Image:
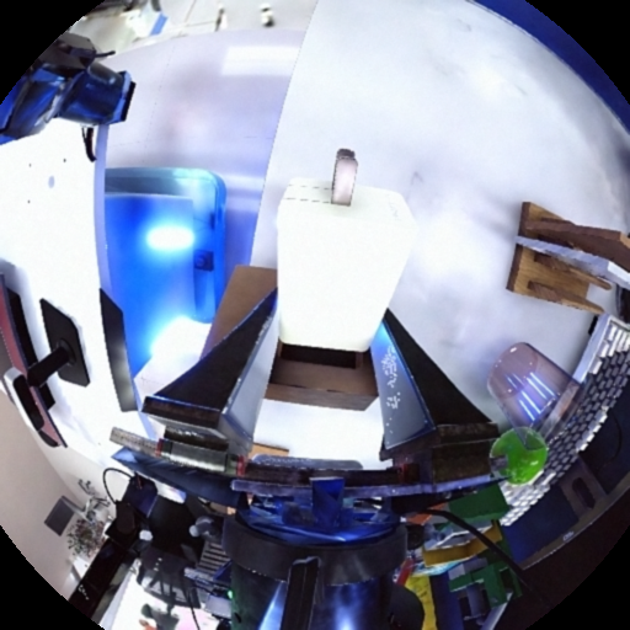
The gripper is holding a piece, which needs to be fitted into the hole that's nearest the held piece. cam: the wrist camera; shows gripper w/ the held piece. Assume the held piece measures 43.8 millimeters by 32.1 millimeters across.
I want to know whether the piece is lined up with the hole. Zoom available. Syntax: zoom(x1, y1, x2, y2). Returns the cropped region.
zoom(120, 40, 460, 380)
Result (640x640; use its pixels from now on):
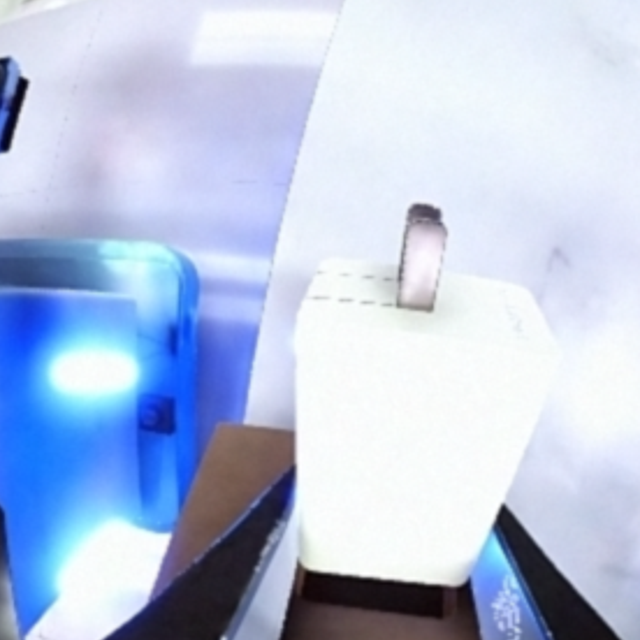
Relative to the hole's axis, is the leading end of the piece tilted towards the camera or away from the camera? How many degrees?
5 deg towards
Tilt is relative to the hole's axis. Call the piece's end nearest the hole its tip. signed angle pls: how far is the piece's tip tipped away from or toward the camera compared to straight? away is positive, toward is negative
-5°
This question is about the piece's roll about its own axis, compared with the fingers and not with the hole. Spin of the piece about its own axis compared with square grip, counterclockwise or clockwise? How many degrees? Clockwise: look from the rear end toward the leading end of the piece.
1 deg clockwise
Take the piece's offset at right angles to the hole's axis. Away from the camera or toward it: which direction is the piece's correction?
Toward the camera.
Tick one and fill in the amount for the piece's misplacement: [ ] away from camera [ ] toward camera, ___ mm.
Away from camera, 2.1 mm
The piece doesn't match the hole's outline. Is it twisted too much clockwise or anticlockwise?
anticlockwise
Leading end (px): [386, 529]
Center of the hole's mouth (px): [380, 558]
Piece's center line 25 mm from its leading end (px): [400, 461]
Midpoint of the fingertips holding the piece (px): [390, 489]
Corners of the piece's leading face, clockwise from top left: [313, 478], [462, 496], [469, 588], [295, 569]
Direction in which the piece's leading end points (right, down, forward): [-0.09, 0.65, 0.75]
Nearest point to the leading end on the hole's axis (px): [385, 536]
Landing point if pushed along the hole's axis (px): [381, 552]
